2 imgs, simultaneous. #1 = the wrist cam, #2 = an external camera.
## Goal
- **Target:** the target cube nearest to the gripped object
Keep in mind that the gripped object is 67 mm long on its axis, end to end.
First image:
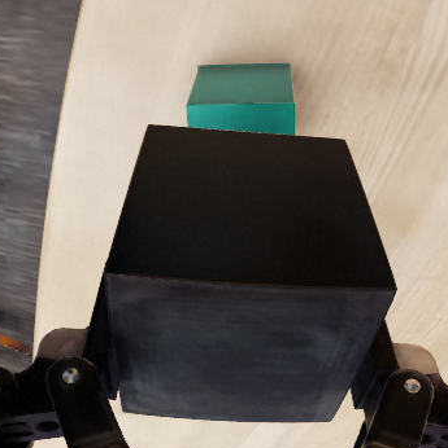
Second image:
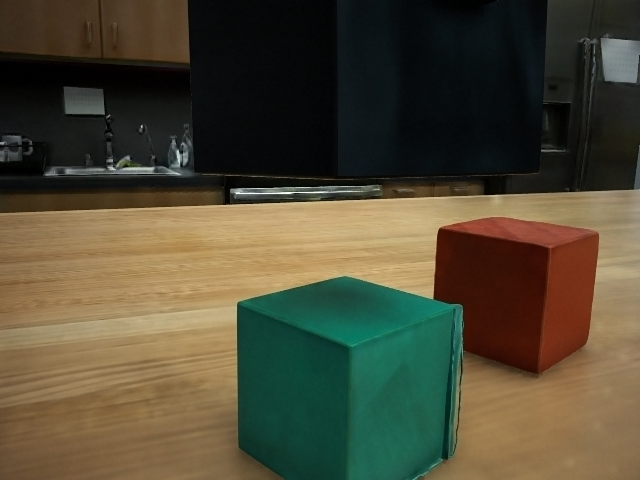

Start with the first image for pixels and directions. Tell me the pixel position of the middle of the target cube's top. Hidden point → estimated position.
[242, 153]
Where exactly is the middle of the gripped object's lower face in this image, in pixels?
[238, 209]
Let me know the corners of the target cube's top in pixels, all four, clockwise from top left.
[184, 104], [295, 102], [295, 196], [195, 197]
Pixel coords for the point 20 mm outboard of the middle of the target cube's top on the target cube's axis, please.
[239, 179]
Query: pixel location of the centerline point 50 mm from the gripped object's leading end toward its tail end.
[239, 318]
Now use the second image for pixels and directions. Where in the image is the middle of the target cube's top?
[349, 302]
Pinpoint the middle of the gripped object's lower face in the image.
[358, 174]
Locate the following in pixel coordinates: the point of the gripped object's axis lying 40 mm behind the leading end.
[359, 19]
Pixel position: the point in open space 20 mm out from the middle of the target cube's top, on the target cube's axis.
[351, 232]
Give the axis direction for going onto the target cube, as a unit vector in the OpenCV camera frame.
[-0.02, 0.98, 0.20]
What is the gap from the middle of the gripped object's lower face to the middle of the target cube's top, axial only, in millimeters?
35 mm
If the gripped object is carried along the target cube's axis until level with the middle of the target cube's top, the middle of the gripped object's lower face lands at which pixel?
[354, 301]
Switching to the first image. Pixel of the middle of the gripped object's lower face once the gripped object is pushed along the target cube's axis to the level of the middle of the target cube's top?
[242, 157]
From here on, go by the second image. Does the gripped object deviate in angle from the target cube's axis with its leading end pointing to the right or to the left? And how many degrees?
Right, 2 degrees
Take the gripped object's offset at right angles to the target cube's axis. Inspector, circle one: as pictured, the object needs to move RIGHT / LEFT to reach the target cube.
Left
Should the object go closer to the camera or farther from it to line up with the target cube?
Closer
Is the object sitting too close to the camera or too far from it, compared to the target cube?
Too far
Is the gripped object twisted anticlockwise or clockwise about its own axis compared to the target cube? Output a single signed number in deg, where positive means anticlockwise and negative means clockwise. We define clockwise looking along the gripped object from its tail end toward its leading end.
-8
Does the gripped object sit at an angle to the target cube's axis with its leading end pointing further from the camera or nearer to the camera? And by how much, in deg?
Nearer, 4 degrees
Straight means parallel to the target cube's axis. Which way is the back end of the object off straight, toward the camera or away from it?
Away from the camera, by 4°.
